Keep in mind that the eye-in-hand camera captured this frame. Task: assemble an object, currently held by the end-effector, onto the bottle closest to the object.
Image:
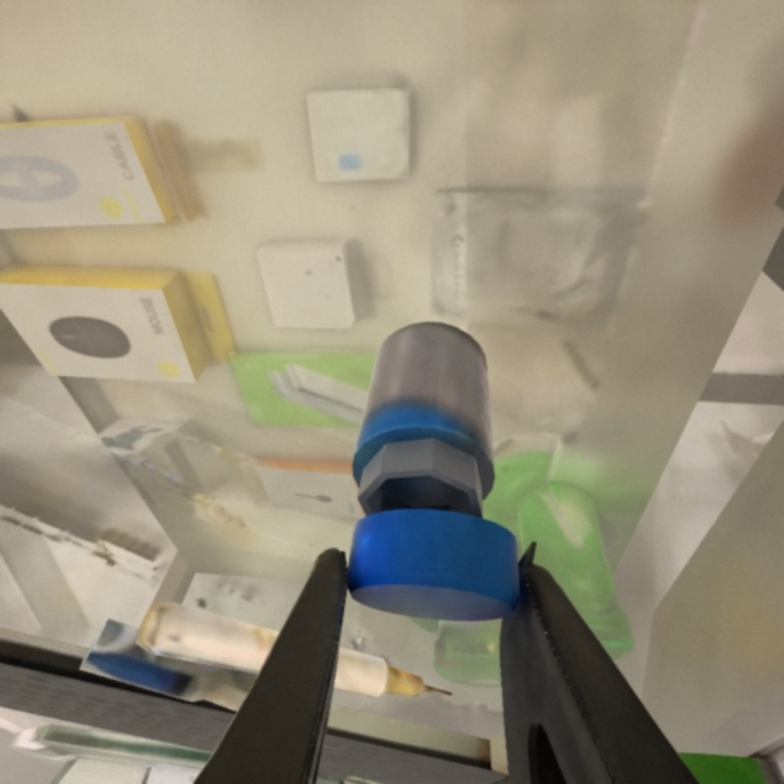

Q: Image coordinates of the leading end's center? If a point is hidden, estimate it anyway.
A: x=433, y=539
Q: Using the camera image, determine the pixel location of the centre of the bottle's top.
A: x=419, y=509
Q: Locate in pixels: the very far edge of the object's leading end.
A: x=431, y=561
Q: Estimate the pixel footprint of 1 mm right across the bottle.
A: 6.1
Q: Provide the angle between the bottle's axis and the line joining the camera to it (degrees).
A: 55°
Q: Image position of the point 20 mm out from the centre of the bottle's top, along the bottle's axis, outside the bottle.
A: x=410, y=637
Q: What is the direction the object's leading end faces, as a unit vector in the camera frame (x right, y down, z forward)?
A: [0.10, -0.82, 0.57]
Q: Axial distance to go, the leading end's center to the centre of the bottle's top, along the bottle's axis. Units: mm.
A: 4 mm
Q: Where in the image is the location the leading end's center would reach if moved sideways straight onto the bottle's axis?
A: x=418, y=529
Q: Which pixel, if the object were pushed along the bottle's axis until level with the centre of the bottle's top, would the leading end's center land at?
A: x=434, y=519
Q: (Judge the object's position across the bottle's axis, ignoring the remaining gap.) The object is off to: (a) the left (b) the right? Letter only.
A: b
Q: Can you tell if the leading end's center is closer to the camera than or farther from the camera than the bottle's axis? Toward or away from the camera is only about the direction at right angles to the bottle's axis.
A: Farther
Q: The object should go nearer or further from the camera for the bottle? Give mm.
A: Nearer, 2 mm.
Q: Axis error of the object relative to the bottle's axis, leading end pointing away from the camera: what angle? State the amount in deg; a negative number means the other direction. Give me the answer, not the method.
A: -14
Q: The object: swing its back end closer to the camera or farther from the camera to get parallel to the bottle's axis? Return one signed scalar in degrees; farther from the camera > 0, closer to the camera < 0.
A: -14
